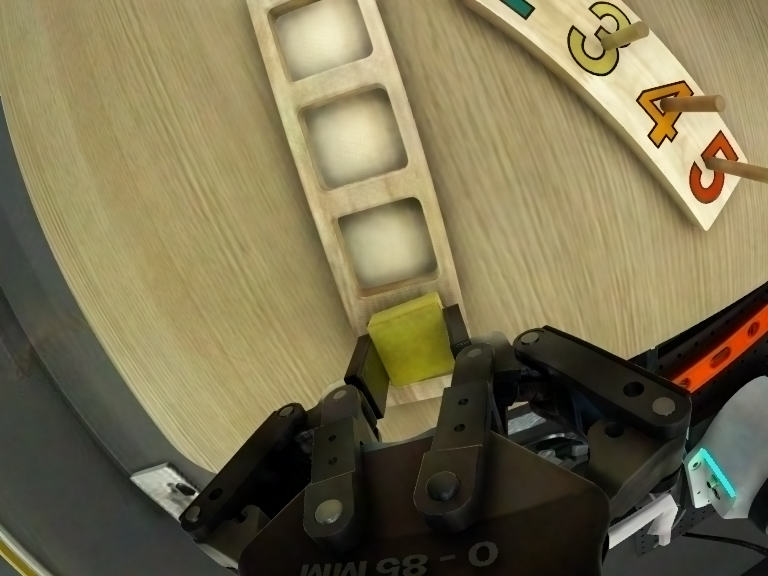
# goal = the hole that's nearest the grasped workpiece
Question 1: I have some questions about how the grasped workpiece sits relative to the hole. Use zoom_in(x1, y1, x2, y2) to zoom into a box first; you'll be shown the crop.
zoom_in(300, 200, 530, 430)
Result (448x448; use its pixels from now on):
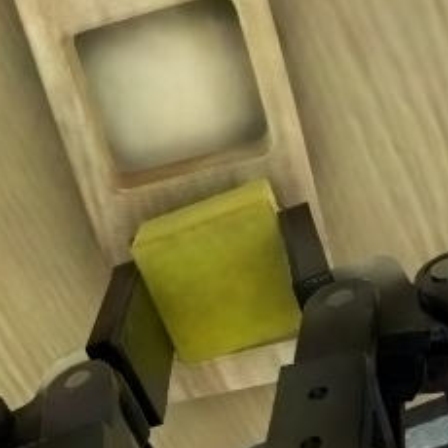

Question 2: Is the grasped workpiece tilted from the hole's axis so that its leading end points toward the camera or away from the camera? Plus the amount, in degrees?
Away, 5°

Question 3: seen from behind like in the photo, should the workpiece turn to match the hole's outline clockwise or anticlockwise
clockwise

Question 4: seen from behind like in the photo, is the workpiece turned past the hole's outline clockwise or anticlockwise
anticlockwise

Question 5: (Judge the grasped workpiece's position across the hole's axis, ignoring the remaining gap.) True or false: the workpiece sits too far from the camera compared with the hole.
False

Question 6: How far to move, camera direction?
11.4 mm away from the camera.

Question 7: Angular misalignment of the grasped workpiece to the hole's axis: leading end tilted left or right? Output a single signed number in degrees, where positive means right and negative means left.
3
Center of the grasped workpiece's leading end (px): x=226, y=258
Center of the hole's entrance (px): x=226, y=288
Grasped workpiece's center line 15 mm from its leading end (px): x=224, y=284
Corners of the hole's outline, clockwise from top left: x=126, y=238, x=289, y=199, x=319, y=334, x=170, y=366
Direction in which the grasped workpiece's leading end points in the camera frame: [0.11, -0.26, 0.96]
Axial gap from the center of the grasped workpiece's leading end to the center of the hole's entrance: 6.0 mm
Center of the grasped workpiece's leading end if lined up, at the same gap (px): x=227, y=300
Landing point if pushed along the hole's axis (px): x=226, y=247
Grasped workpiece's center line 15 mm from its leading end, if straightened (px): x=227, y=290
